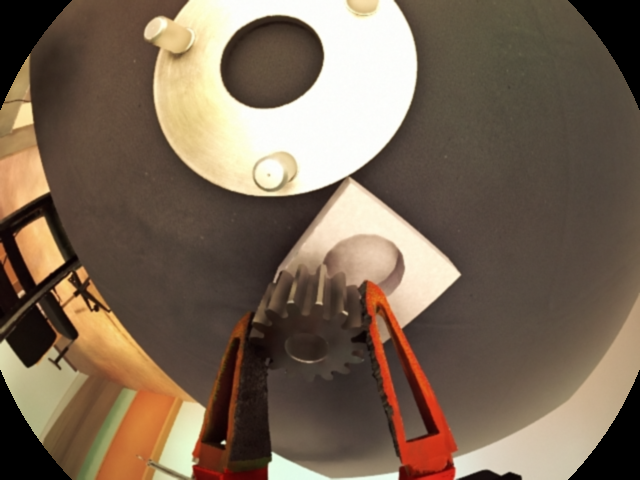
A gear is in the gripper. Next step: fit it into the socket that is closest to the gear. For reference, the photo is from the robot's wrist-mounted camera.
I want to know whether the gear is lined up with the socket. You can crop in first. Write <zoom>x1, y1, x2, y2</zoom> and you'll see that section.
<zoom>160, 180, 450, 470</zoom>
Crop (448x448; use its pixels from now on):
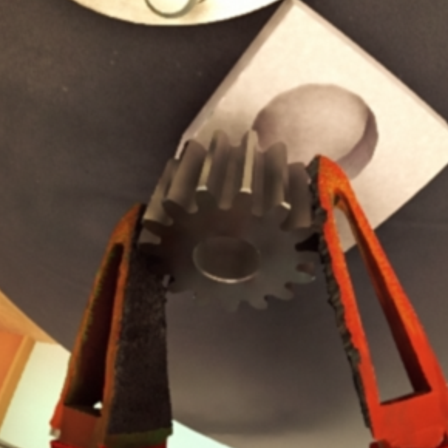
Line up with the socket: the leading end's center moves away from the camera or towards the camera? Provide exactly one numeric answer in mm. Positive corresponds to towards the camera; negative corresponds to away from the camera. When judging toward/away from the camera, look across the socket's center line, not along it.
1
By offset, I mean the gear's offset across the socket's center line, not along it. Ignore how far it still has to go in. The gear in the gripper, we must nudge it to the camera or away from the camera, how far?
To the camera, 1 mm.
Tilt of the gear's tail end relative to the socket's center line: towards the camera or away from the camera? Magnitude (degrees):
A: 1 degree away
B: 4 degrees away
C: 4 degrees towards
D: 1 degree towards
C
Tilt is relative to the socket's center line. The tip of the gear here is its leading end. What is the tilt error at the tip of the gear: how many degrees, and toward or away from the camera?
4° away from the camera
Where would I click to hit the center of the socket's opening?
[314, 143]
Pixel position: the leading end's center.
[236, 194]
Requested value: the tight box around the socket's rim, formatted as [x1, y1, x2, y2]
[249, 83, 378, 193]
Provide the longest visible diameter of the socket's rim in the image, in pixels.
130 px
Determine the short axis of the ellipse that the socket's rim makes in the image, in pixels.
108 px
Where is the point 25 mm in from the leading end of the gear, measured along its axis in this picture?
[227, 259]
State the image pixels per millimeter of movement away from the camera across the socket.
2.5
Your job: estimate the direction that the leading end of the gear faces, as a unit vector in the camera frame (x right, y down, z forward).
[0.06, -0.37, 0.93]
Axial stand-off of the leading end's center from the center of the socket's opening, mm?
22 mm
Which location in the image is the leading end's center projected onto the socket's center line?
[323, 186]
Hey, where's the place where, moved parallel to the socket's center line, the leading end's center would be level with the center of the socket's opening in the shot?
[241, 150]
